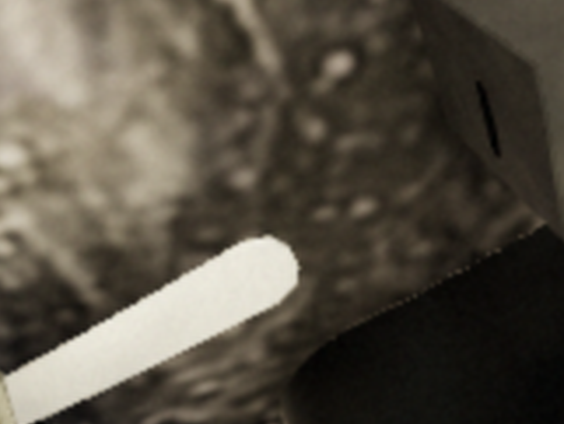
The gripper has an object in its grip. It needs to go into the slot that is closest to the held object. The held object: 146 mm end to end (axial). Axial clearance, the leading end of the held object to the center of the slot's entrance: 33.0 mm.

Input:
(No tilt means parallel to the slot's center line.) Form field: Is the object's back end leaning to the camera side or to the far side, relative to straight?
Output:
The back end leans 5° to the far side.

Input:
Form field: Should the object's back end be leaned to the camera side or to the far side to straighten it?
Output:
The back end should be leaned 5° to the camera side.

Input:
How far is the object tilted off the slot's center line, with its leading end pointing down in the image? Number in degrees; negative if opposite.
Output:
-3

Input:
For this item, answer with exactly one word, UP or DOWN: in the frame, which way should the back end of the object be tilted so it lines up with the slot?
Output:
UP

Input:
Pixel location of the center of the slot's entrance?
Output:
(489, 120)

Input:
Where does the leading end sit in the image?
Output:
(292, 253)

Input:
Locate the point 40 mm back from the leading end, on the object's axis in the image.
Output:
(46, 391)

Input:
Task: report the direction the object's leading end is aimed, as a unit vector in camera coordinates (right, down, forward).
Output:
[0.84, -0.52, -0.14]

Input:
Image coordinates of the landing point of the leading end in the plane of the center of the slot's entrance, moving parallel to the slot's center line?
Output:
(499, 141)
